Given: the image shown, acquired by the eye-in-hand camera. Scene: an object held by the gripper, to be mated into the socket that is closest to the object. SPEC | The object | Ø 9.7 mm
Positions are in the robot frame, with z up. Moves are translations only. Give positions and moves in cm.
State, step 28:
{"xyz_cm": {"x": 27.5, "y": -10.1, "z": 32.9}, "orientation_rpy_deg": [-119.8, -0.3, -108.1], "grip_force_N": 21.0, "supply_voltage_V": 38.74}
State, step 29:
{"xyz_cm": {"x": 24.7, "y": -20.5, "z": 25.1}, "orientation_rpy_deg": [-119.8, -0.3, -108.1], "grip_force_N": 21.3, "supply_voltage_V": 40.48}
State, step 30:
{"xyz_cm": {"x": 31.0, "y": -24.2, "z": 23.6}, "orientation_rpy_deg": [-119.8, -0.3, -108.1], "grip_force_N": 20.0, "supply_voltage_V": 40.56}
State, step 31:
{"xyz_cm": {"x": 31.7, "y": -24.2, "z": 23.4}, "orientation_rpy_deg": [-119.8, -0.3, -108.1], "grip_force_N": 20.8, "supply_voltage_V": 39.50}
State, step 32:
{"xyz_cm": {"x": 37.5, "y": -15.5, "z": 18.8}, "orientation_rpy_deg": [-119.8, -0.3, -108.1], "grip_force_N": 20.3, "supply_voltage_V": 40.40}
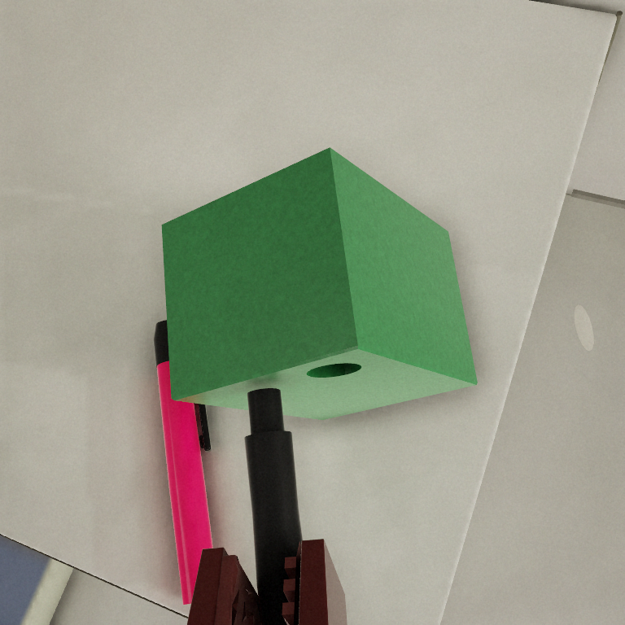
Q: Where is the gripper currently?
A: {"x": 37.5, "y": -15.5, "z": 18.8}
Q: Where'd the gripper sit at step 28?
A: {"x": 27.5, "y": -10.1, "z": 32.9}
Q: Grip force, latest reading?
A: 20.3 N
